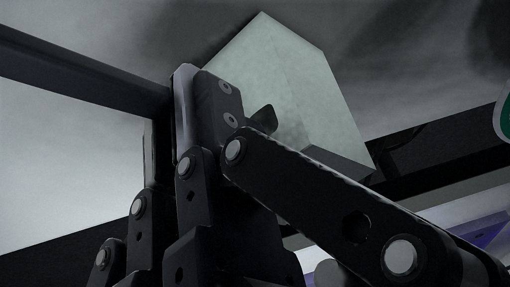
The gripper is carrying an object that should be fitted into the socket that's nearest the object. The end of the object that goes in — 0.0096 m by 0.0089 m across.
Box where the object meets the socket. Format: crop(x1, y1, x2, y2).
crop(190, 60, 320, 190)
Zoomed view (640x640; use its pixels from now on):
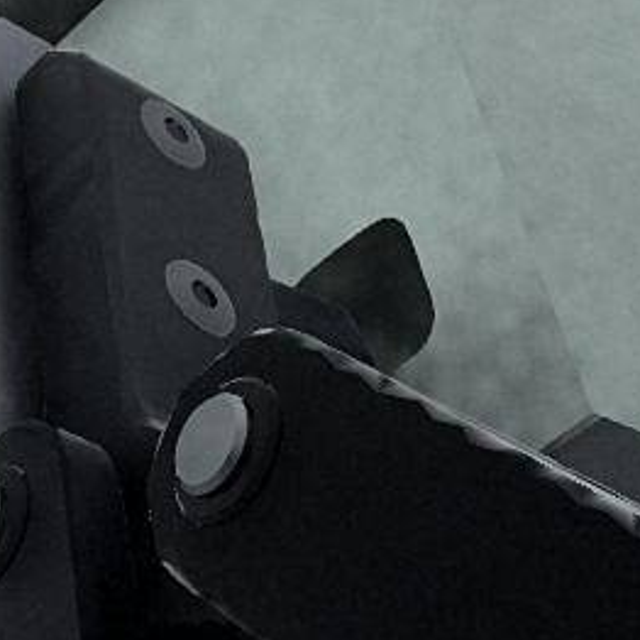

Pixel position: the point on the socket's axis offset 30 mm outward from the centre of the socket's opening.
(65, 195)

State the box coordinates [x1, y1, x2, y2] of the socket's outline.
[286, 217, 433, 412]

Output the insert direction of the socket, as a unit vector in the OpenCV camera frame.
[0.68, 0.24, 0.69]

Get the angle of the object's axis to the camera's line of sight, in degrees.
46°

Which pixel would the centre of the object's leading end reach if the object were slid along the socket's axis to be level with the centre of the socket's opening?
(339, 377)

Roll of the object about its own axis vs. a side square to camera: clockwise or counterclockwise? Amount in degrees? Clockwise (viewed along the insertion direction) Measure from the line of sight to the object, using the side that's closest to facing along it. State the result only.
clockwise, 34°

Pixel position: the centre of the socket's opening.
(357, 313)

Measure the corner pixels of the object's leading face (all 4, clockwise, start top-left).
(345, 295), (387, 374), (313, 451), (274, 372)

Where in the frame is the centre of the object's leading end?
(329, 373)

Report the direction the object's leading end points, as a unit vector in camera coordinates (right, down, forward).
[0.69, 0.21, 0.69]

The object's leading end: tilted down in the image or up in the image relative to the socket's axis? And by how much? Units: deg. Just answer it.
up, 1°

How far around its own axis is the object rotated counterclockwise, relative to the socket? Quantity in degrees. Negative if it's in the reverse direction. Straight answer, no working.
9

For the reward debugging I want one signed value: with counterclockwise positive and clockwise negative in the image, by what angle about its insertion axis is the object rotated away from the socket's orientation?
9°
